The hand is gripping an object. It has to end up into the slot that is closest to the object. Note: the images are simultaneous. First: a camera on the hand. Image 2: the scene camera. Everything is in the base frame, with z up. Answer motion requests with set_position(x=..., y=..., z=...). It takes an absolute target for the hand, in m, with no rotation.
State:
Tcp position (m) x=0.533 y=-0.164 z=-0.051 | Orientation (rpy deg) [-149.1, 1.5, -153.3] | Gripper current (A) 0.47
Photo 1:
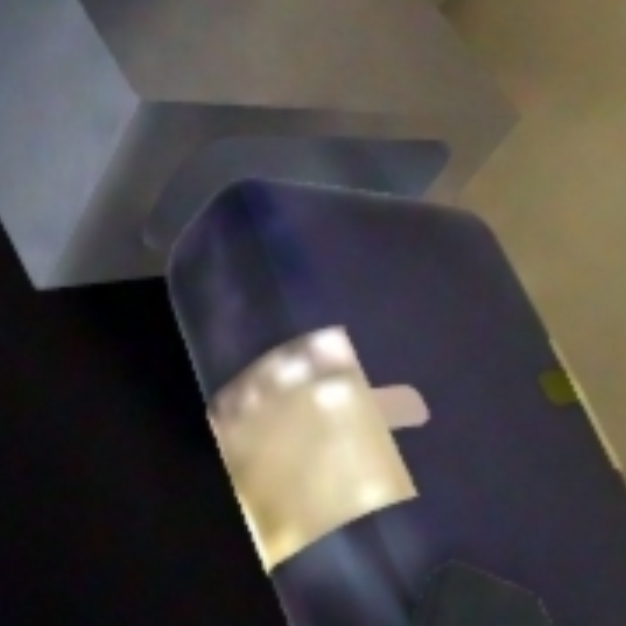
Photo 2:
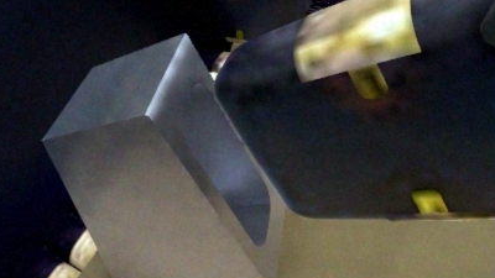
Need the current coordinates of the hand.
x=0.533 y=-0.164 z=-0.051
